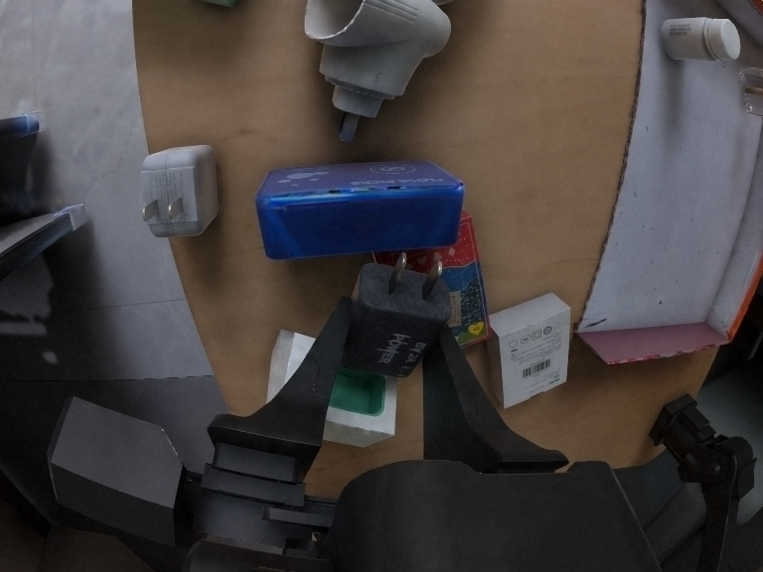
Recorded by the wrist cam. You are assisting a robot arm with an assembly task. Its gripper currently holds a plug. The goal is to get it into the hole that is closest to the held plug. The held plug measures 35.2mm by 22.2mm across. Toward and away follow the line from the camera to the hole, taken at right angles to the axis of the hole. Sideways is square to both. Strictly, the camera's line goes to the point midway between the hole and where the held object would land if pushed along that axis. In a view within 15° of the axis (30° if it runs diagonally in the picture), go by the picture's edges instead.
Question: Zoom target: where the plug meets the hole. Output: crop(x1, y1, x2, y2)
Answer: crop(220, 210, 510, 500)
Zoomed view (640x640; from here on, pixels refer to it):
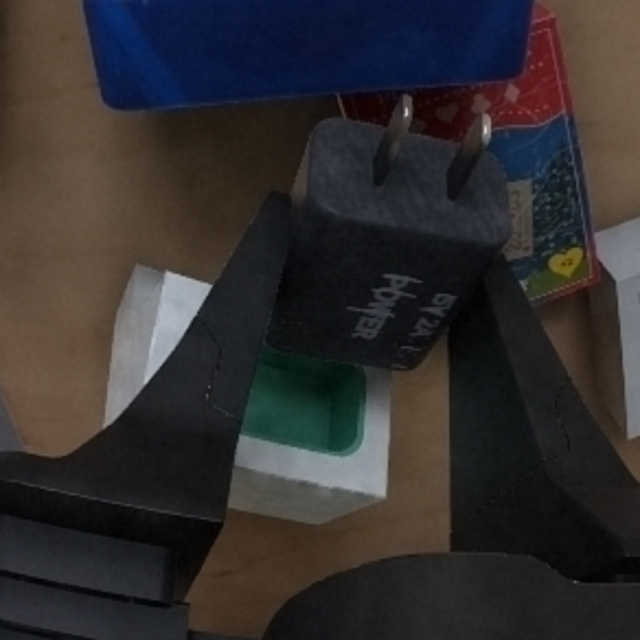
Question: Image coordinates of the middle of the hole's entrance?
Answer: (286, 390)
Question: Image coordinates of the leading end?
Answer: (342, 318)
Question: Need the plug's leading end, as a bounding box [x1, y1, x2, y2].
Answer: [256, 265, 423, 373]
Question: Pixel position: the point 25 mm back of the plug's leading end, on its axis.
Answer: (377, 249)
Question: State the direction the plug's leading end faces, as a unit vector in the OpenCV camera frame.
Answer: [-0.27, 0.65, 0.71]
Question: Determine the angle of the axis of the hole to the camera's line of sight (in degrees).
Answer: 29.4
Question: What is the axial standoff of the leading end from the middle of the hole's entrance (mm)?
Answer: 23.8
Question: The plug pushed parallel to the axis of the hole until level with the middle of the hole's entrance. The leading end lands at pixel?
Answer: (296, 357)
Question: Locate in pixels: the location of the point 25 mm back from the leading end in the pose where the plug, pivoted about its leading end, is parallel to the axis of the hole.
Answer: (402, 267)
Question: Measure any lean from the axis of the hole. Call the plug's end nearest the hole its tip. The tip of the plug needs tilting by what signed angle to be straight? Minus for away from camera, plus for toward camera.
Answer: +3.2°
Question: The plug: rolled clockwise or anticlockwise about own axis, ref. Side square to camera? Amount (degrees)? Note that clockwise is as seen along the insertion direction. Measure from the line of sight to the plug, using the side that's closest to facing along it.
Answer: 21.3° anticlockwise
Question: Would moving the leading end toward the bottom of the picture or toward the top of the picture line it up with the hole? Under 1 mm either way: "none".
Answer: Down
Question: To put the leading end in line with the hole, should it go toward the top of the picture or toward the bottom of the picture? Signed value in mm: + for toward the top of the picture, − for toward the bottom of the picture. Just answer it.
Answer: -4.2
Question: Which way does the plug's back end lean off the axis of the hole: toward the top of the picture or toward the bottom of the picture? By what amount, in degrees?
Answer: 12.4° up
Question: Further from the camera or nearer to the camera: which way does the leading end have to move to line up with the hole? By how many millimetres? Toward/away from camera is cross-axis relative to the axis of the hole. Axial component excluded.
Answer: 7.6 mm nearer
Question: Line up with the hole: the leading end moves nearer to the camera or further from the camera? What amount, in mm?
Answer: 7.6 mm nearer
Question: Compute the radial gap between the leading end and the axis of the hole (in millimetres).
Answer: 8.7
